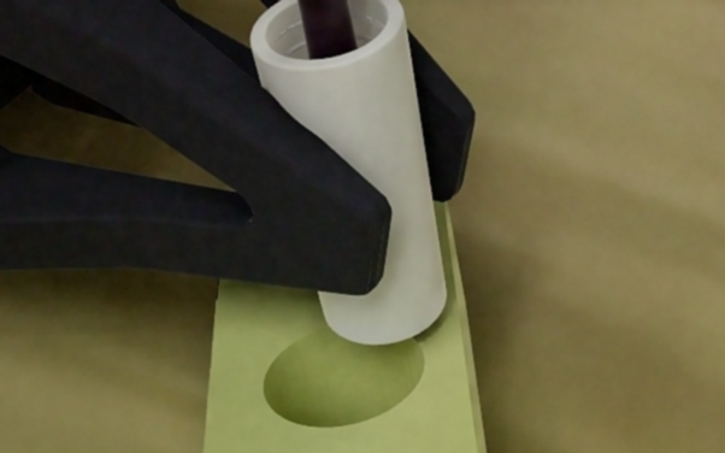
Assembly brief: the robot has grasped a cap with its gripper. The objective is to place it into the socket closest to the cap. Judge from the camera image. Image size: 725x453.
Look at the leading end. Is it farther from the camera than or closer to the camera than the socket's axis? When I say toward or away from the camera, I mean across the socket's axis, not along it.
farther

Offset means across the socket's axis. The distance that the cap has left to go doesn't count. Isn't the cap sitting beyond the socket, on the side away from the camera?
Yes

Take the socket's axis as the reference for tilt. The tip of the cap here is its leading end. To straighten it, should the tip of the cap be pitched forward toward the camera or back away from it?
The tip should be pitched forward toward the camera.

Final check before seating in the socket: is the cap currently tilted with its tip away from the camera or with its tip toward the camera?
It is tilted with its tip 5.9° away from the camera.

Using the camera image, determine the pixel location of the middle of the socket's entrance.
[343, 372]

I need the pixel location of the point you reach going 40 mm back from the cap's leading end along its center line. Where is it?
[327, 29]

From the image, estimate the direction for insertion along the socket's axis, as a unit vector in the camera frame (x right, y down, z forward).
[0.19, 0.76, 0.62]

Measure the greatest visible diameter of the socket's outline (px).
164 px

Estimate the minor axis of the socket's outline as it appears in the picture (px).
99 px

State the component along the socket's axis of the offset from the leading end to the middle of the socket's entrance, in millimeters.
2.8 mm

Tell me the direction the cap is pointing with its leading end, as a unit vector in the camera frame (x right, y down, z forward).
[0.16, 0.70, 0.69]

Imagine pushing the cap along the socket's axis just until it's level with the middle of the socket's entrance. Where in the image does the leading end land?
[389, 320]

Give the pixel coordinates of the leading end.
[385, 303]
